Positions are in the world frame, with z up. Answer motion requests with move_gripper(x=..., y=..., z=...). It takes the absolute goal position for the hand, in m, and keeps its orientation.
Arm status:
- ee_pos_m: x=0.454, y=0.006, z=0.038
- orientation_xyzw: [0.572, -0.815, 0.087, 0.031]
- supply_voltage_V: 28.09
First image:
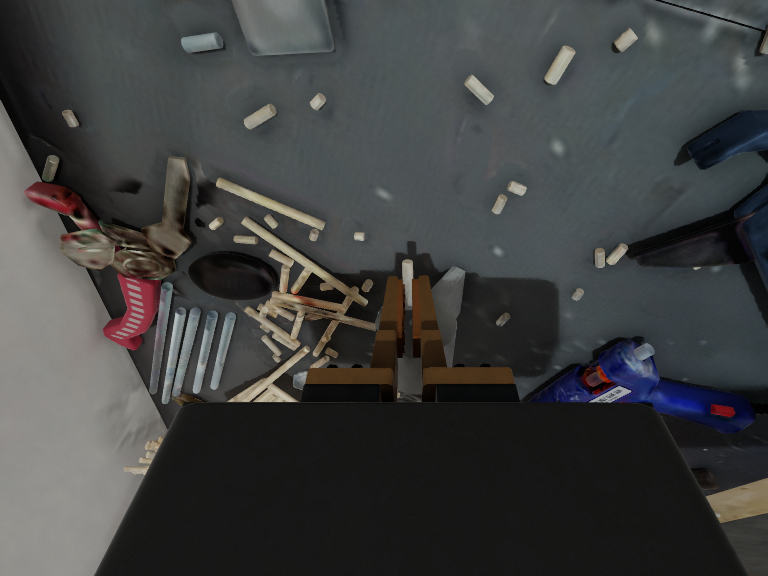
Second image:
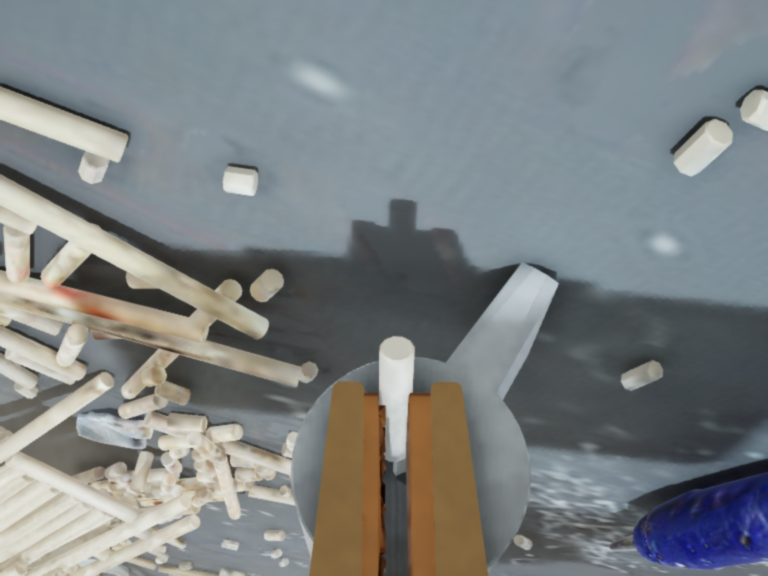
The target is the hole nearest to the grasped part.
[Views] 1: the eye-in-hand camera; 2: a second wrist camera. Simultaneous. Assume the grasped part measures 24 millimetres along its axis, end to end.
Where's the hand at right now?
x=0.454, y=0.006, z=0.038
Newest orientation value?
[0.572, -0.815, 0.087, 0.031]
